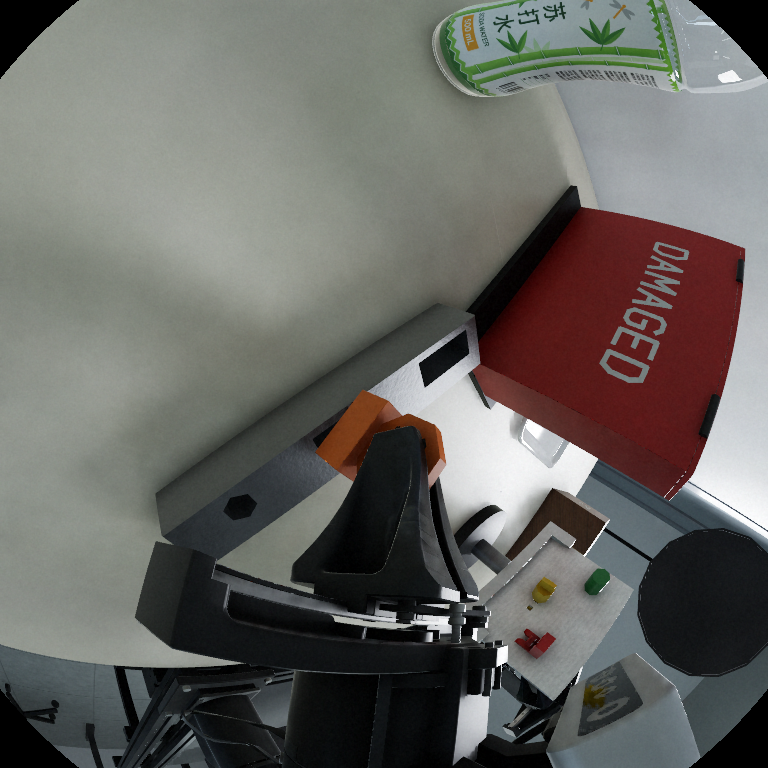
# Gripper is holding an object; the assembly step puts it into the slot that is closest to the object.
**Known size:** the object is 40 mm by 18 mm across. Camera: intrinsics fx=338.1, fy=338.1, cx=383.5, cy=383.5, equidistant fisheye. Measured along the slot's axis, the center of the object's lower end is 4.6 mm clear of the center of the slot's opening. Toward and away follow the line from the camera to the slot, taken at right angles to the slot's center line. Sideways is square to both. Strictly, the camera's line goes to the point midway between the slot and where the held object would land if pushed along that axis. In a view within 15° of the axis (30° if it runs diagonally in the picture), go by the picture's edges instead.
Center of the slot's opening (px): (350, 428)
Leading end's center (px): (349, 429)
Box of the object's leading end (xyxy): [314, 389, 380, 467]
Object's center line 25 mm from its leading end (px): (378, 447)
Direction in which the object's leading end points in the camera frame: [-0.62, -0.23, 0.75]
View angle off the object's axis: 40 degrees
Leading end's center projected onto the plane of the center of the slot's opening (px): (344, 425)
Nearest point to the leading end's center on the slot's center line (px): (354, 432)
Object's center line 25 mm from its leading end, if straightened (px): (376, 455)
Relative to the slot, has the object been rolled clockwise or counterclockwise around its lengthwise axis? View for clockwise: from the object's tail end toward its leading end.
Counterclockwise
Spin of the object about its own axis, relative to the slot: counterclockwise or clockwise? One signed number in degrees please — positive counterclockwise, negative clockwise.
+16
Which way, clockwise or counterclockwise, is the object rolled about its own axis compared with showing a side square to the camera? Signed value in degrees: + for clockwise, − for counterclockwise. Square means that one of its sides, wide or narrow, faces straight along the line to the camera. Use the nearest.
+7
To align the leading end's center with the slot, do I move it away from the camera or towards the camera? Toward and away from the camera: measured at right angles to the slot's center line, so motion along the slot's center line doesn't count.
Away
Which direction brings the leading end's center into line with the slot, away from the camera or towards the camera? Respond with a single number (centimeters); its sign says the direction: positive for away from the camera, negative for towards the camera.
+0.5
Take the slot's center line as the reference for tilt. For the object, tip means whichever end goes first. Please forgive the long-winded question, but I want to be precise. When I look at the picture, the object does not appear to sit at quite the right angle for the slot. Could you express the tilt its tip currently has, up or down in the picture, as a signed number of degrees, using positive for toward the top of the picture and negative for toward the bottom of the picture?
-8°
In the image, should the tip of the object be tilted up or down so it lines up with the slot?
up
